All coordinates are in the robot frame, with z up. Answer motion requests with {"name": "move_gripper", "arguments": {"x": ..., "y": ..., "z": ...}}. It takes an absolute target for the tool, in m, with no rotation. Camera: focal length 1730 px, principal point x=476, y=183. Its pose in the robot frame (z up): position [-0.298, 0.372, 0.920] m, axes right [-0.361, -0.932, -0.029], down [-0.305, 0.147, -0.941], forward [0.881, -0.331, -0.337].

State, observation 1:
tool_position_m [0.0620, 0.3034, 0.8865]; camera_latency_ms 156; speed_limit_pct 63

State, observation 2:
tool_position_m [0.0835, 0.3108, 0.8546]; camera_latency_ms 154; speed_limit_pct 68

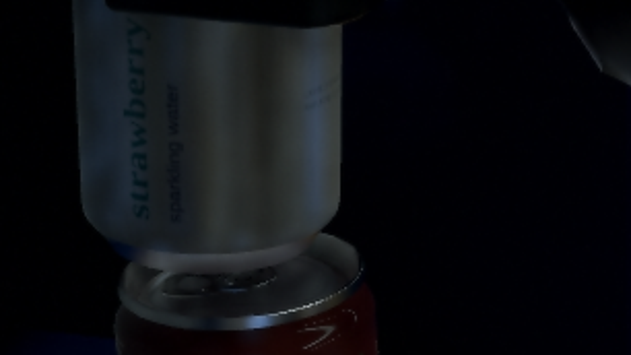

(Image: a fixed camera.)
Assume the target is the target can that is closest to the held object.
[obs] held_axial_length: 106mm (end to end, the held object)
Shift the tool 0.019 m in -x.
{"name": "move_gripper", "arguments": {"x": 0.0645, "y": 0.3108, "z": 0.8546}}
